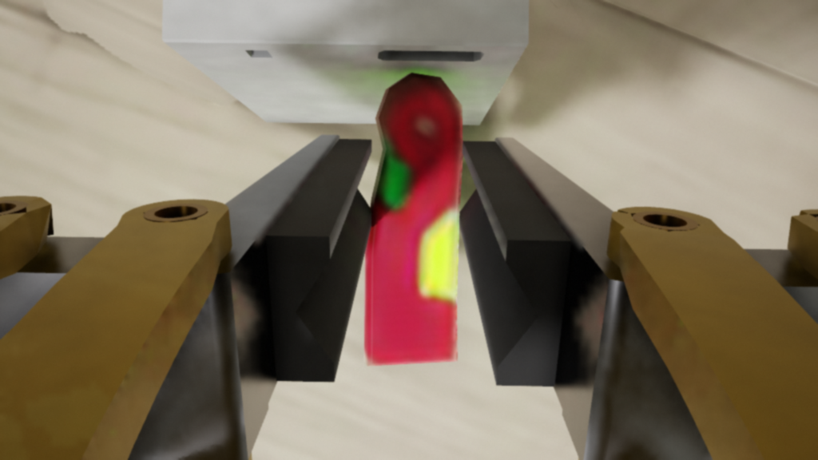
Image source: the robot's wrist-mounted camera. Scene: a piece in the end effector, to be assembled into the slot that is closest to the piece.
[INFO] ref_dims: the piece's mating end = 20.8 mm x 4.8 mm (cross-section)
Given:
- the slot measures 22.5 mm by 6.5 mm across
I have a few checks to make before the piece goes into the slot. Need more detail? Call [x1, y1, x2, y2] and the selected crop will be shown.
[120, 0, 580, 460]
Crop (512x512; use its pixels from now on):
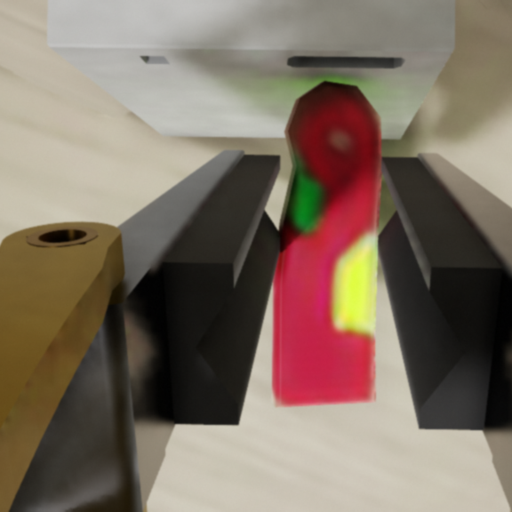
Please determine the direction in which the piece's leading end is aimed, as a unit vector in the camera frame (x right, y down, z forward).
[0.03, -0.98, -0.21]
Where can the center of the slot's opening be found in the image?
(345, 62)
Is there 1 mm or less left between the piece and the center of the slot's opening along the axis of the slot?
yes
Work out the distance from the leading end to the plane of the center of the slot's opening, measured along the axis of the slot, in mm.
0.8 mm
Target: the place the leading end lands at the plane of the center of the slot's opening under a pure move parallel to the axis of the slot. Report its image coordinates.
(335, 77)
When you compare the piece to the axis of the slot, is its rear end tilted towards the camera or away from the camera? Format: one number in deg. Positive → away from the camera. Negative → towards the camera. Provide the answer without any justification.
12.5
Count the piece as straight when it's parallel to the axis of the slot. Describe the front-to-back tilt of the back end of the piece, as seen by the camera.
Leaning away from the camera
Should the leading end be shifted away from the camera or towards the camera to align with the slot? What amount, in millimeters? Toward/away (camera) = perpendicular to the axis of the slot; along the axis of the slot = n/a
towards, 10.0 mm
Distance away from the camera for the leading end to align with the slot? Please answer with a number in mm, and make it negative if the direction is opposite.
-10.0
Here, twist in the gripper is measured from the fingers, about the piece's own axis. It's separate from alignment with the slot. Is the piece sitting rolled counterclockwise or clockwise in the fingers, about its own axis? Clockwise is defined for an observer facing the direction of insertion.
clockwise
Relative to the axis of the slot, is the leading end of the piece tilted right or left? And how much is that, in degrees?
right, 1.0°
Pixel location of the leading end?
(335, 81)
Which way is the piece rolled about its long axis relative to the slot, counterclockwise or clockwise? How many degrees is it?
clockwise, 13.0°
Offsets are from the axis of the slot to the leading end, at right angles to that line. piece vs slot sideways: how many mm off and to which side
1.8 mm, left
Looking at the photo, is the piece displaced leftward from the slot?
Yes
